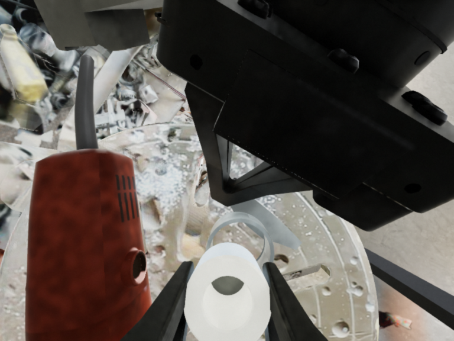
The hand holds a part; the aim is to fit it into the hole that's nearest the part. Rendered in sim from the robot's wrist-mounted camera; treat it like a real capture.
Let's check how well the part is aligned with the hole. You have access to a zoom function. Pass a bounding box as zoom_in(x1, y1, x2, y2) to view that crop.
zoom_in(130, 150, 320, 340)
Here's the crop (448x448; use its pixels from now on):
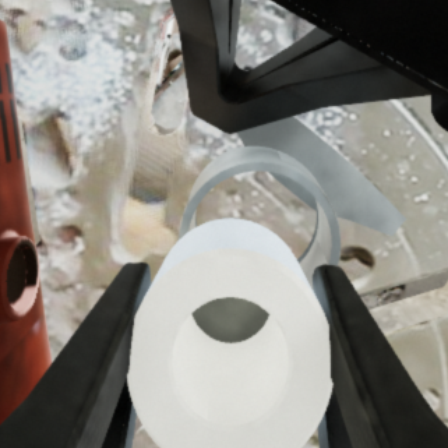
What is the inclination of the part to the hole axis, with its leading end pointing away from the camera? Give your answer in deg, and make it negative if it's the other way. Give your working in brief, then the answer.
If it were straight, the part would be seen about 26° from end-on
It's seen about 17° from end-on
Its back end leans 26 - 17 = 9° toward the camera, so its leading end points away from the camera
So: 9
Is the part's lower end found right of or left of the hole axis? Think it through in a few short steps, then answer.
Leading end at [230, 295], hole at [259, 243]
Gap along the axis ≈ 5.6 mm
Pushed straight in, it lands at [231, 284]
Its miss has a component of 29.5 px left
Scale that way ≈ 4.11 px/mm
Offset = 29.5 / 4.11 = 7.2 mm
So: Left
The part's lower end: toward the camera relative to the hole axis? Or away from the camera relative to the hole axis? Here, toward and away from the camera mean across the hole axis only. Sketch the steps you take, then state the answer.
Leading end at [230, 295], hole at [259, 243]
Gap along the axis ≈ 5.6 mm
Pushed straight in, it lands at [231, 284]
Its miss has a component of 40.1 px away from the camera
Scale that way ≈ 4.17 px/mm
Offset = 40.1 / 4.17 = 9.6 mm
So: Away
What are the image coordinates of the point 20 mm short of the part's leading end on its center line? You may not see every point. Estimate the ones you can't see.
[230, 331]
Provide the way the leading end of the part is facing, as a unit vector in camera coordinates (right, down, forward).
[0.01, 0.18, 0.98]
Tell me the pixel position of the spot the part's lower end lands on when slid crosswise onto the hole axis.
[260, 252]
